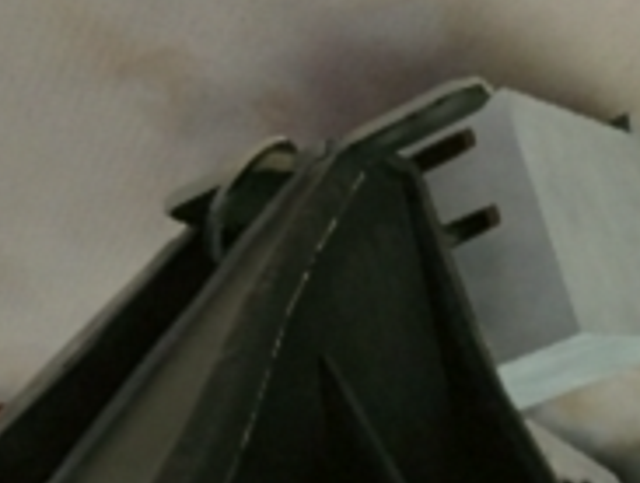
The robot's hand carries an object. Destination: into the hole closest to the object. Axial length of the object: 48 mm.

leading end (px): (449, 245)
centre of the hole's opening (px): (435, 242)
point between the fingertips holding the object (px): (261, 169)
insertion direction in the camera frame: [0.55, 0.18, 0.81]
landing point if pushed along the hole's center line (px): (453, 245)

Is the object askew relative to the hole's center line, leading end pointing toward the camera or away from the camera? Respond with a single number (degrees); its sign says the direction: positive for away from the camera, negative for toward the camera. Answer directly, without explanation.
-3

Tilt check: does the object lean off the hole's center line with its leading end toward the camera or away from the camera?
toward

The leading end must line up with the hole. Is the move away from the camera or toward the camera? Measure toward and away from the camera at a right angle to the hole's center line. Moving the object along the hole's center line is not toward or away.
away

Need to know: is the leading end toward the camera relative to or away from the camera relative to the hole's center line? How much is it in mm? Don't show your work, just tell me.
toward, 3 mm
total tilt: 6°
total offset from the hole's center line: 3 mm
